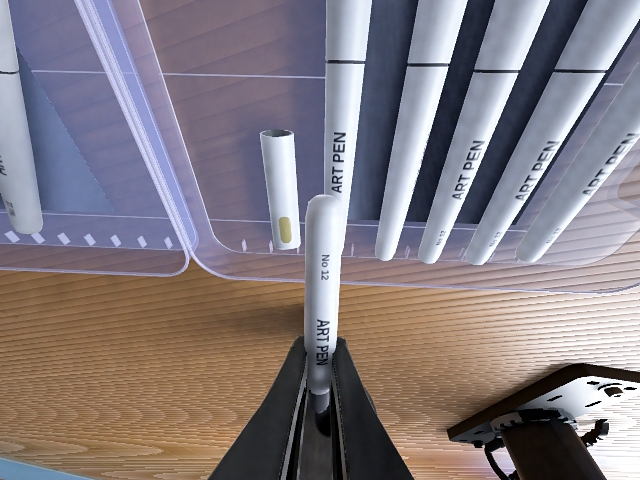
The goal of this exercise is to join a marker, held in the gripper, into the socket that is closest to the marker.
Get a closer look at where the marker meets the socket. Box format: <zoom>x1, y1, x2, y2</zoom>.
<zoom>270, 340, 380, 450</zoom>
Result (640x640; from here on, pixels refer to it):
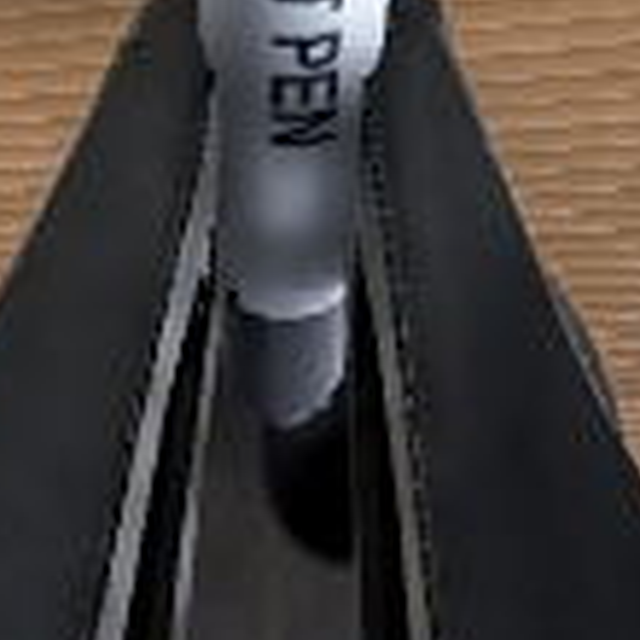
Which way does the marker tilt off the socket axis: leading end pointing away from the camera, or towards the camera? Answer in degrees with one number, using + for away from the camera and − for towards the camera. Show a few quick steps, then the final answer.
If it were straight, the marker would be seen about 16° from end-on
It's seen about 25° from end-on
Its back end leans 25 - 16 = 9° away from the camera, so its leading end points towards the camera
Answer: -9
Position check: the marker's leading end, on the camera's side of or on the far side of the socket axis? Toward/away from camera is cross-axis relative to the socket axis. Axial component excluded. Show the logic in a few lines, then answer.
Leading end at (281, 415), socket at (346, 458)
Gap along the axis ≈ 0.6 mm
Pushed straight in, it lands at (281, 417)
Its miss has a component of 33.5 px away from the camera
Scale that way ≈ 15.32 px/mm
Offset = 33.5 / 15.32 = 2.2 mm
Answer: Far side
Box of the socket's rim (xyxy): [266, 366, 426, 560]
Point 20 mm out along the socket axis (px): (356, 362)
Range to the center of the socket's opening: 13.3 cm
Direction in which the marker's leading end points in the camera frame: [-0.03, 0.88, 0.47]
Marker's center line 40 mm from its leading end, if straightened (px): (287, 185)
